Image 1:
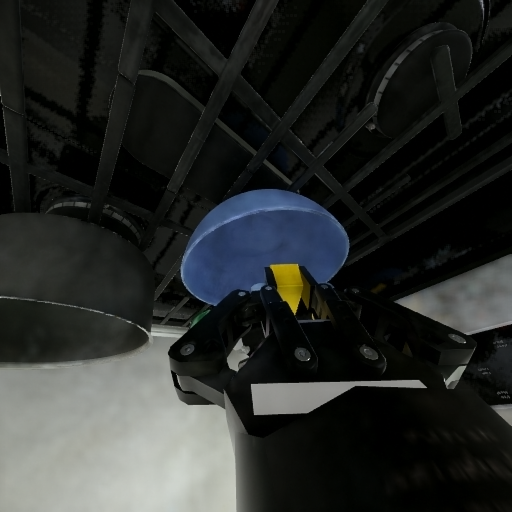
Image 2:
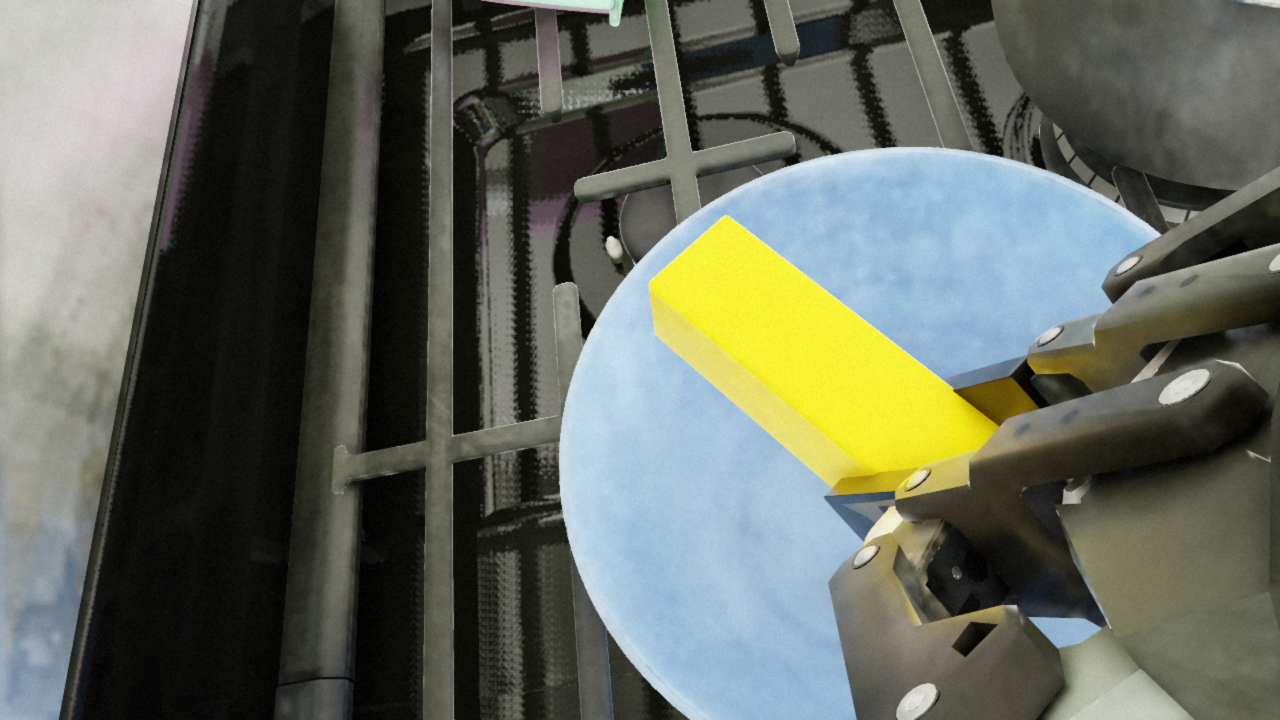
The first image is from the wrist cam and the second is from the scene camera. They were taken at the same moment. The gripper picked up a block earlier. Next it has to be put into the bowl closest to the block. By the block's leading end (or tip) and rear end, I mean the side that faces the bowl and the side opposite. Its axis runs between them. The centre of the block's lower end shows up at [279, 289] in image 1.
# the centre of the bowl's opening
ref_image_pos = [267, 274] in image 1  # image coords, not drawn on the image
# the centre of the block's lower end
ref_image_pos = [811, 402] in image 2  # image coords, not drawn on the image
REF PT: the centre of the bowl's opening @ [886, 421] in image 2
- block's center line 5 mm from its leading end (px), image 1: [280, 293]
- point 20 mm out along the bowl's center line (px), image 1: [270, 291]
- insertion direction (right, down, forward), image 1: [-0.14, -0.76, 0.63]
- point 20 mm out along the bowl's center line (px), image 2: [887, 386]
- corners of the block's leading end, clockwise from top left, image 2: [653, 334], [725, 269], [986, 477], [912, 559]
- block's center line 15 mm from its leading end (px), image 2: [817, 375]
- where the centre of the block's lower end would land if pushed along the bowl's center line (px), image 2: [814, 424]
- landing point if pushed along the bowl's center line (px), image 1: [276, 279]

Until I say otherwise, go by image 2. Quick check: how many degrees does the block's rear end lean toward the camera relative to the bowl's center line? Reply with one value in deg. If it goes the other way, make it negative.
+1

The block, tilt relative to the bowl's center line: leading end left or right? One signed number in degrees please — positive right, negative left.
-8

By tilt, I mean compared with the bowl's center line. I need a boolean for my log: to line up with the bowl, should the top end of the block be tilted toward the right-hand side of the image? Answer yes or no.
no

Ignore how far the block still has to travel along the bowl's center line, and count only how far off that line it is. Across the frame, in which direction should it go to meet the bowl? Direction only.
right

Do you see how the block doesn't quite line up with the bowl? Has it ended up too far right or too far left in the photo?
It's ended up too far left.

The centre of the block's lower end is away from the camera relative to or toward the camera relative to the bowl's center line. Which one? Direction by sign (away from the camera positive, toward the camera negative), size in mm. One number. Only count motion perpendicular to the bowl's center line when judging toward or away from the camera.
+0.1

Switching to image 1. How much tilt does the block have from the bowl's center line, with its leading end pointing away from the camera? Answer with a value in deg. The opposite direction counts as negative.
+8

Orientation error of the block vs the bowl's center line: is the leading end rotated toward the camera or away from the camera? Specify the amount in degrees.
8° away
